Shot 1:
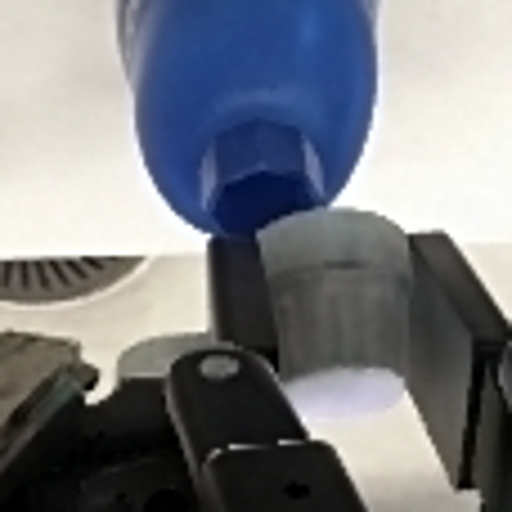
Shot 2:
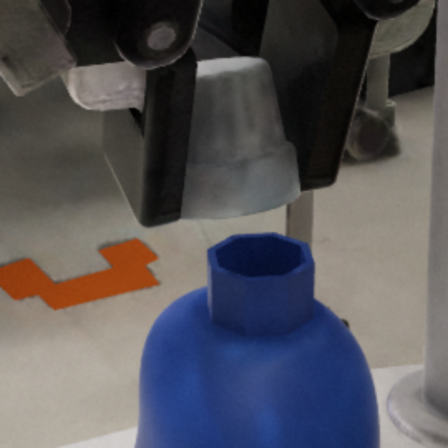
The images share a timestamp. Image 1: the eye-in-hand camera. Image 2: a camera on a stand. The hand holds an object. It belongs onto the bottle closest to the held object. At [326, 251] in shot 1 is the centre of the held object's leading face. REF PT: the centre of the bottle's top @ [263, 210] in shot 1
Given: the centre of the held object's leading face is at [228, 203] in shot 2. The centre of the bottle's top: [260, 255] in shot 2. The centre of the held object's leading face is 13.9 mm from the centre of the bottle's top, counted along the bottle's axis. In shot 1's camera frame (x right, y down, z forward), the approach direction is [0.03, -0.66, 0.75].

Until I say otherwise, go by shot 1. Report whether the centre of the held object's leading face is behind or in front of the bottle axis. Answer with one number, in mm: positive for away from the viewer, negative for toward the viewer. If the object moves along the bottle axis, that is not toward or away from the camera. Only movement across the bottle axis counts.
-3
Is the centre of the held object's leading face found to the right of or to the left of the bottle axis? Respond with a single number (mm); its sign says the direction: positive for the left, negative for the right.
-9
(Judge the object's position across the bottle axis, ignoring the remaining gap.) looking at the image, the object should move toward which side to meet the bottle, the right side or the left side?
the left side
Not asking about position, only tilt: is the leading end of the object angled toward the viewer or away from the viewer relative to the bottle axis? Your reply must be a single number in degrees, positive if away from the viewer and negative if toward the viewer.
-15
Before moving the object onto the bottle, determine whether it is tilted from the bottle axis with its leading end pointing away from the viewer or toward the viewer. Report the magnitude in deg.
15° toward
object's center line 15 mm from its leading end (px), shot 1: [335, 342]
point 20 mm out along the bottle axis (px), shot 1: [271, 303]
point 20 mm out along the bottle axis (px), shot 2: [261, 152]
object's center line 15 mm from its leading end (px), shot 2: [217, 116]
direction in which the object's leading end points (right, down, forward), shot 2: [0.14, 0.96, 0.23]
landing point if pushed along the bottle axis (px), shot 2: [228, 275]
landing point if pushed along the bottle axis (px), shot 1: [317, 188]
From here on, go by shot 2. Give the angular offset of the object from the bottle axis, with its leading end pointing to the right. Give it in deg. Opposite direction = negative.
7
